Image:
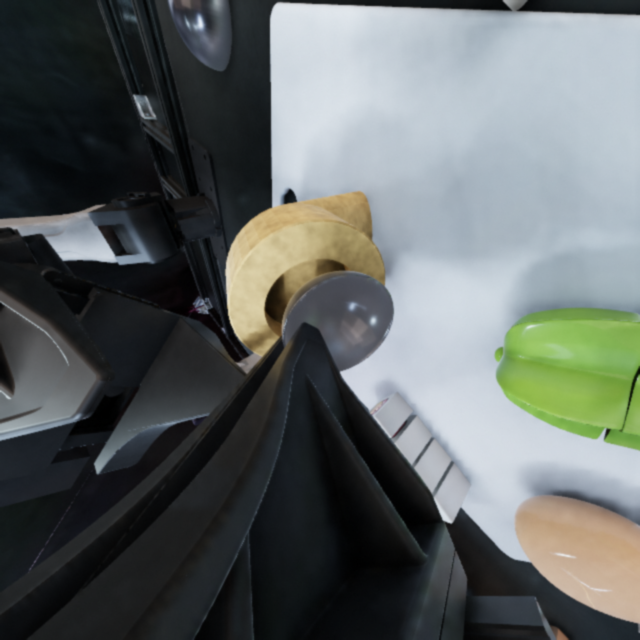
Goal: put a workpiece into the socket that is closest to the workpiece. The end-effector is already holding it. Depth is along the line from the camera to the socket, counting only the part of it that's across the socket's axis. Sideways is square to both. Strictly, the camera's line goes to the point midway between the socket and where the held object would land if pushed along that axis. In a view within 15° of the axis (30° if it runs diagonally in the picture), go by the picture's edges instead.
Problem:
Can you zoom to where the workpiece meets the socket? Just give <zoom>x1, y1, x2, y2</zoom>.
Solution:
<zoom>230, 210, 420, 400</zoom>
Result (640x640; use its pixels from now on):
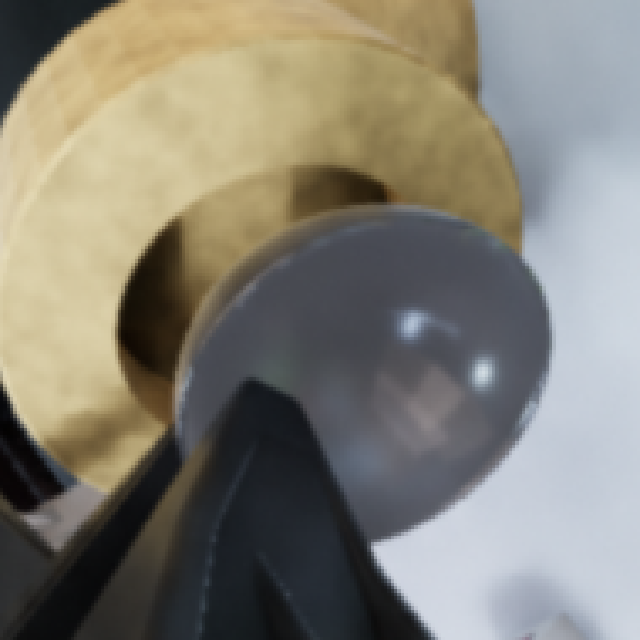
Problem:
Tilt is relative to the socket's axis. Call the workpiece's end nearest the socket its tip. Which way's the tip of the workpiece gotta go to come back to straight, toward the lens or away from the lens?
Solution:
Toward
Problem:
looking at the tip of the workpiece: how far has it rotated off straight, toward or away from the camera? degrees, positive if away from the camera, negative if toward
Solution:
+5.1°
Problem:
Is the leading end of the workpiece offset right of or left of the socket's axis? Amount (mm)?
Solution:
4.3 mm right
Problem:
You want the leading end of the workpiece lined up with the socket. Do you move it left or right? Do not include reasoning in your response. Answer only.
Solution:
Left
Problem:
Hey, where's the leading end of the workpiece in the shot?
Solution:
[312, 312]
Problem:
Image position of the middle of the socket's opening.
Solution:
[286, 322]
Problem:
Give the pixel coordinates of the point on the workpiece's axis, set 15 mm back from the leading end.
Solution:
[346, 361]
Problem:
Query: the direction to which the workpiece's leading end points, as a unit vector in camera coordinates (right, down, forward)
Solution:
[-0.31, -0.53, 0.79]
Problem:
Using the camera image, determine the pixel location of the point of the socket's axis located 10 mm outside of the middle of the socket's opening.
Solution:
[308, 359]
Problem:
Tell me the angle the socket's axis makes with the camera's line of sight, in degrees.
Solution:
38.7
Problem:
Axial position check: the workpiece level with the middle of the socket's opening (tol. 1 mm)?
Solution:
Yes
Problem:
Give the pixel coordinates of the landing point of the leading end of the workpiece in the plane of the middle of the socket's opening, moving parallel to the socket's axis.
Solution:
[311, 310]
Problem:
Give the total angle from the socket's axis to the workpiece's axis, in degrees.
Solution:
5.1
